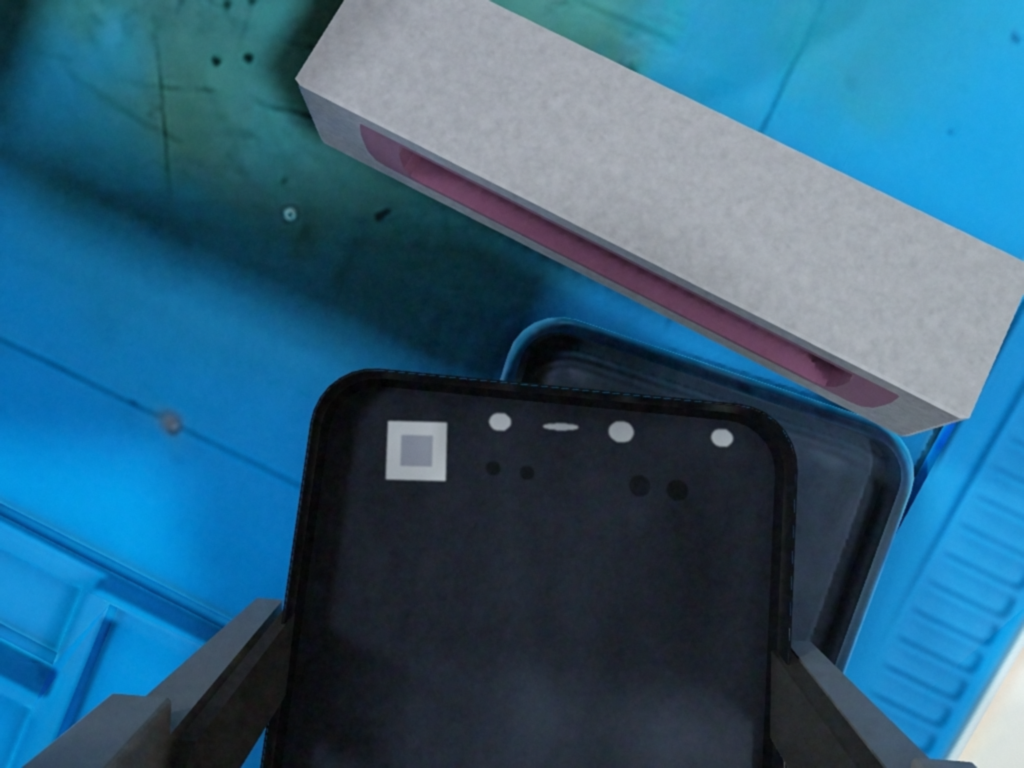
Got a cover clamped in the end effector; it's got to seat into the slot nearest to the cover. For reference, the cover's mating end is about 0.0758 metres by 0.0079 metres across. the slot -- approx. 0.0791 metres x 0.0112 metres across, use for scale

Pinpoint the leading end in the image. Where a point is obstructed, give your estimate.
x=557, y=387

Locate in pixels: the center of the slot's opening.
x=617, y=269

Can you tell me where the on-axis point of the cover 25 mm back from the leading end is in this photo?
x=543, y=546

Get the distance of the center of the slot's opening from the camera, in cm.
14.8 cm

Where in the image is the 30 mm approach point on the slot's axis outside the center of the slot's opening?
x=530, y=435

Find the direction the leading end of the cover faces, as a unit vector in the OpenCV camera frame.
[0.10, -0.98, 0.20]

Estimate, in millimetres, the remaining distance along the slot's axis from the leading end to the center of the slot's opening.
20.7 mm

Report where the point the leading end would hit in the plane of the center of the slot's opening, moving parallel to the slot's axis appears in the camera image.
x=616, y=277

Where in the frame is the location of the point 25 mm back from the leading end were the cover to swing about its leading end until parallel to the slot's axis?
x=483, y=528

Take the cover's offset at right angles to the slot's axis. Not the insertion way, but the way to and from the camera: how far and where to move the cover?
3.7 mm closer to the camera

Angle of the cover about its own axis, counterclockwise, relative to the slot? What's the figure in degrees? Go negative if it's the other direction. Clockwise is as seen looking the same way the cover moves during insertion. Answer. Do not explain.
1

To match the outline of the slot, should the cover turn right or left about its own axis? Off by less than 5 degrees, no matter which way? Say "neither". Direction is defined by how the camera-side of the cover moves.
neither

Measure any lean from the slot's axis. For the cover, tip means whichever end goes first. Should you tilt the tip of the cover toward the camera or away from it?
toward

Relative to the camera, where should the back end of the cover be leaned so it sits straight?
Away from the camera
